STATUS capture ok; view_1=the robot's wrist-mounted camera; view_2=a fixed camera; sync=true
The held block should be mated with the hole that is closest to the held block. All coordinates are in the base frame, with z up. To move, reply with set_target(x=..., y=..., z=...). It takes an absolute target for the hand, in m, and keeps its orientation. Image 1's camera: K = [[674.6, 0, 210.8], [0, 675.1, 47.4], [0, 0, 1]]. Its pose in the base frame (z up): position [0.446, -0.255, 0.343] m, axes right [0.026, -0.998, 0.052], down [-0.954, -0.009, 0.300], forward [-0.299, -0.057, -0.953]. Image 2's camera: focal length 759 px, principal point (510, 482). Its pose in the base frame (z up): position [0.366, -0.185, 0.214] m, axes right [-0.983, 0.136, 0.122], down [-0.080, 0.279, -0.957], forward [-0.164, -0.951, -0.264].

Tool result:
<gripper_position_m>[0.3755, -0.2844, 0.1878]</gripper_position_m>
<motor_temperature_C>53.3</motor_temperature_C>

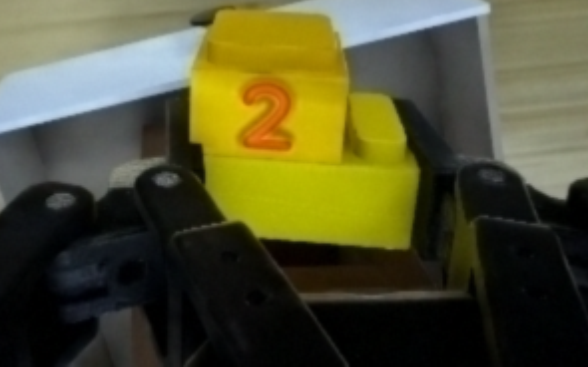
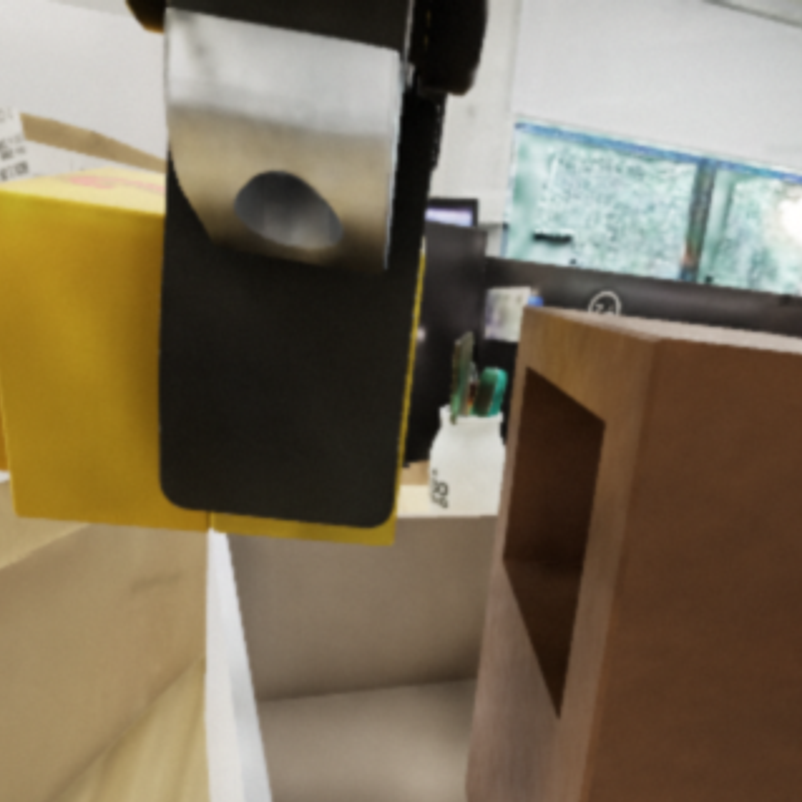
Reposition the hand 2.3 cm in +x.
set_target(x=0.3985, y=-0.2844, z=0.1878)

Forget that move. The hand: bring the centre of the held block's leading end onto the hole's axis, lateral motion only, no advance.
set_target(x=0.3755, y=-0.2818, z=0.1684)
